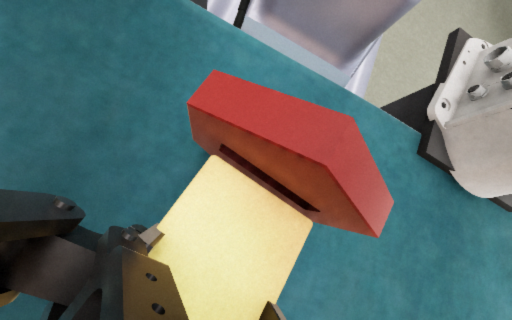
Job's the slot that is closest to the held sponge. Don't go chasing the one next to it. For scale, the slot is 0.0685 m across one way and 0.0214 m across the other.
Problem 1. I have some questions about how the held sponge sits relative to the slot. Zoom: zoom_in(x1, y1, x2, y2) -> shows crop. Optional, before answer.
zoom_in(170, 60, 430, 320)
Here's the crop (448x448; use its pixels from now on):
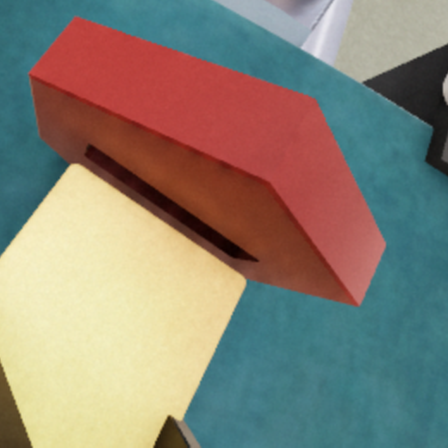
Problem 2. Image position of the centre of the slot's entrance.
(168, 206)
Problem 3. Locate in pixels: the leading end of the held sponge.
(155, 224)
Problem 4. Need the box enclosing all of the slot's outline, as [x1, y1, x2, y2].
[83, 142, 262, 262]
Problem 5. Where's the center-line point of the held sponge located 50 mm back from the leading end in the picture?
(69, 371)
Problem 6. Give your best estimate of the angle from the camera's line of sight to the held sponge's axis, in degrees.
74°
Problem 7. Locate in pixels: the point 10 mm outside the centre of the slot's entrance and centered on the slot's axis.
(153, 231)
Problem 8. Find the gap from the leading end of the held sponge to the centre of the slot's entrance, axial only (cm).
0.8 cm
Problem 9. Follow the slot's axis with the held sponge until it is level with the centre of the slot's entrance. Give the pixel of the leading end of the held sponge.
(167, 204)
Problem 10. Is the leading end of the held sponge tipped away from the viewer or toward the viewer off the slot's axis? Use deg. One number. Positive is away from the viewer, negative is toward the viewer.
7
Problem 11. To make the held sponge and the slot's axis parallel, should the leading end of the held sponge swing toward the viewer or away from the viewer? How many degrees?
toward, 7°
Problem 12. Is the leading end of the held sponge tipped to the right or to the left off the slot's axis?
left
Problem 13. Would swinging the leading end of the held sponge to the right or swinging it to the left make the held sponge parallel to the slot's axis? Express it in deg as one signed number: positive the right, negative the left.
2
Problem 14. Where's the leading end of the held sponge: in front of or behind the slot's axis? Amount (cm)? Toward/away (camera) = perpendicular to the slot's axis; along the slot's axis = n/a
Can't tell exactly from this view: somewhere between 0.6 cm in front and 0.6 cm behind. I'd look again from closer, or from another side.
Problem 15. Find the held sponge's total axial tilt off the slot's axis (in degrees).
7°
